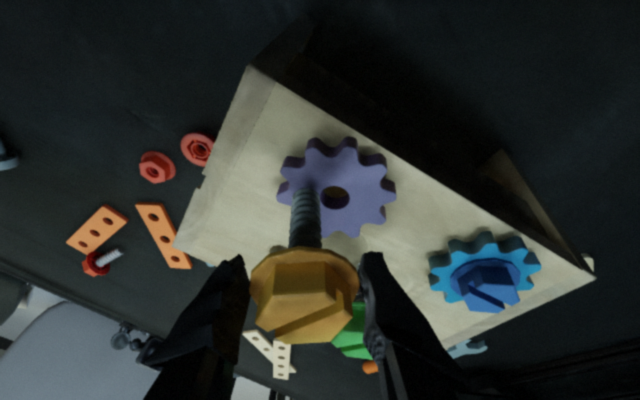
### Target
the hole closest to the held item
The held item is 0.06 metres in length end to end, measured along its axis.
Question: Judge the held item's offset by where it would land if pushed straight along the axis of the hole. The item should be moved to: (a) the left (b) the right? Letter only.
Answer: b
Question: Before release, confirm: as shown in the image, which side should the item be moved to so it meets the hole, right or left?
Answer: Right
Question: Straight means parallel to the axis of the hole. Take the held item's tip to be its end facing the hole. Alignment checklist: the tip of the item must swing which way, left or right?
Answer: right
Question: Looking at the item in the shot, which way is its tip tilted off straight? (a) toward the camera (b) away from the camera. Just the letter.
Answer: b
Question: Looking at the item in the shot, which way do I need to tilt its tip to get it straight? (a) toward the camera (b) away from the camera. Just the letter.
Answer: a
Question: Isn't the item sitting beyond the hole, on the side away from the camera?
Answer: No
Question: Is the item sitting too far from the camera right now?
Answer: No
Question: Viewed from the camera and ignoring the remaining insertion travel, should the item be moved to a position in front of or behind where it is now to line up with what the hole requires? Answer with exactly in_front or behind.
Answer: behind
